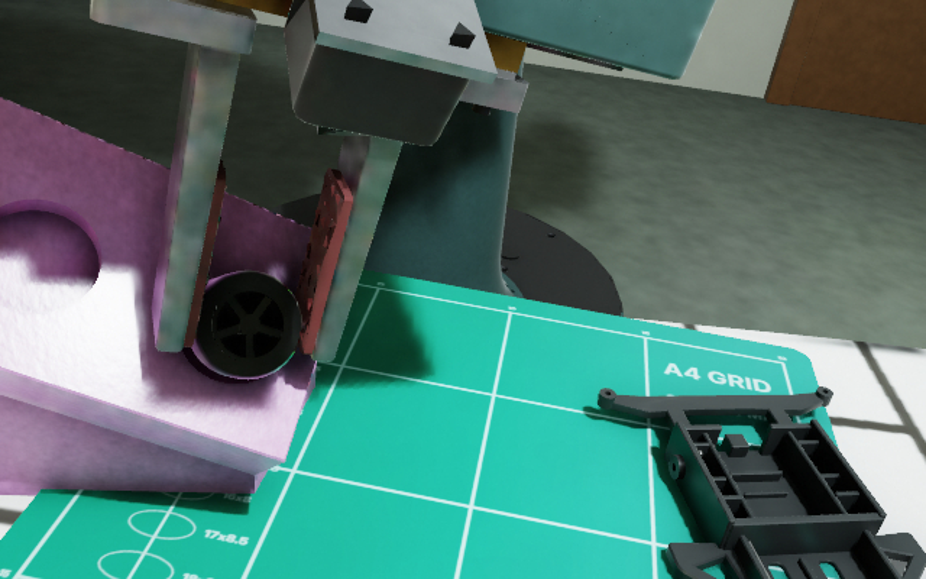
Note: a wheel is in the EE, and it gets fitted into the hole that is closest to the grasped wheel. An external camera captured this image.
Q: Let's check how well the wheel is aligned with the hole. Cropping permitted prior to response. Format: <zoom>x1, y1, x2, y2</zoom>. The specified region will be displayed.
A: <zoom>90, 230, 310, 450</zoom>
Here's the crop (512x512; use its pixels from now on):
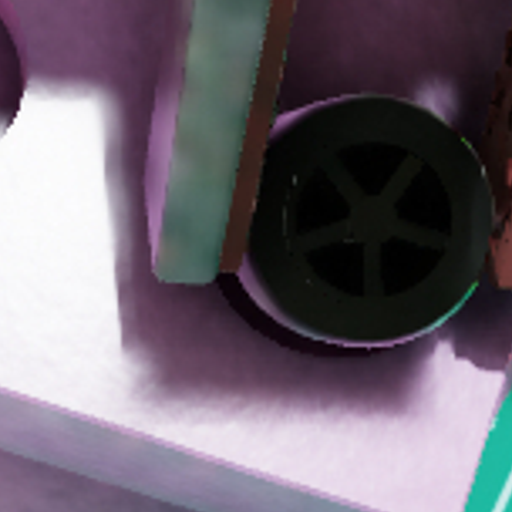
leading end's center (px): [349, 220]
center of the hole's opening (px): [338, 230]
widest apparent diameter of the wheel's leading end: 246 px
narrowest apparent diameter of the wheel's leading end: 241 px
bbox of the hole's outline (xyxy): [203, 106, 466, 358]
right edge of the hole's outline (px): [466, 244]
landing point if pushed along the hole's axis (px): [341, 229]
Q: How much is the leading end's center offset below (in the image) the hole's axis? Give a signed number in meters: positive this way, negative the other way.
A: -0.0001
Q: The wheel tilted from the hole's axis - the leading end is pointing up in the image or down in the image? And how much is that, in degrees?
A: 14° up
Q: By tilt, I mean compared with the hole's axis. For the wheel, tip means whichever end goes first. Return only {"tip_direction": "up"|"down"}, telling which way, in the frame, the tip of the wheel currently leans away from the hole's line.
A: {"tip_direction": "up"}
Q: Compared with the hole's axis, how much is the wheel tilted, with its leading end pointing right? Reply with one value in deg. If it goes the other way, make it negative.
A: -1
